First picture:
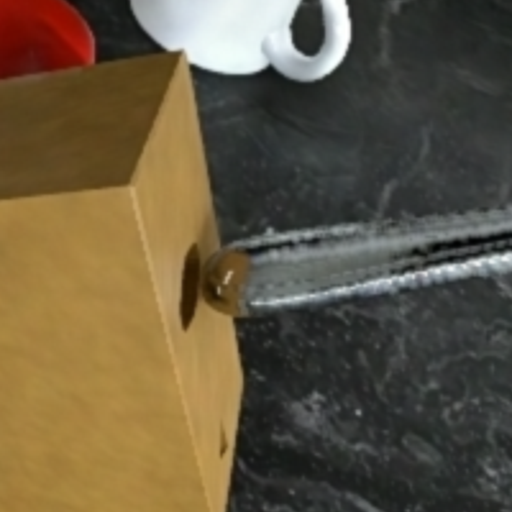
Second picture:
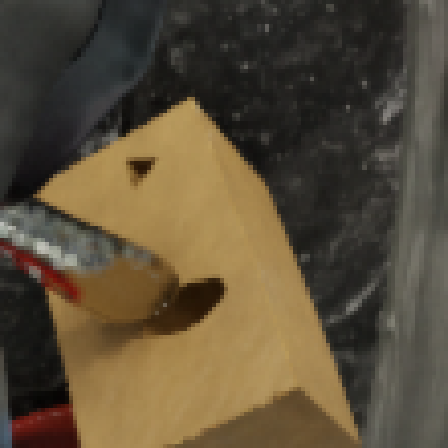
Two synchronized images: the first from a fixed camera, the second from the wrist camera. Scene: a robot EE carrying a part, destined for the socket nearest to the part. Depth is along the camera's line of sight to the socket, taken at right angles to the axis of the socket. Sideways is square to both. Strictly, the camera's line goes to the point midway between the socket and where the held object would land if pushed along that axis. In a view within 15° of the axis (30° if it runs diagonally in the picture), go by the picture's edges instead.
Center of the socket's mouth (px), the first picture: (190, 285)
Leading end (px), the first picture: (199, 284)
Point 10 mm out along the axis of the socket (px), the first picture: (243, 281)
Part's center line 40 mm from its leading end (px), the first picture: (413, 251)
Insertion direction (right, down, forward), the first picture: [-0.95, 0.03, 0.30]
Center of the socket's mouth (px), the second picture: (183, 307)
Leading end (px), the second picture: (158, 304)
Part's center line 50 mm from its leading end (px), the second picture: (39, 239)
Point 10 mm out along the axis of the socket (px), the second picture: (166, 293)
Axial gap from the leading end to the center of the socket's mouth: 0.4 mm
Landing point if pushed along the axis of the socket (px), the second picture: (159, 305)
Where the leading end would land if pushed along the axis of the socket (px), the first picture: (197, 284)

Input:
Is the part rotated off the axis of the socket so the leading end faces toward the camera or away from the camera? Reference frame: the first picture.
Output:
Toward

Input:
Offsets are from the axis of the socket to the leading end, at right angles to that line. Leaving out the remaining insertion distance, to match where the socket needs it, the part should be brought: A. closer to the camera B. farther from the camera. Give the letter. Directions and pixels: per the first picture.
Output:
A

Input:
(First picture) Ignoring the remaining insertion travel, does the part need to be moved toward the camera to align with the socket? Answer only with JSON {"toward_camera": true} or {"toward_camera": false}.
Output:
{"toward_camera": true}
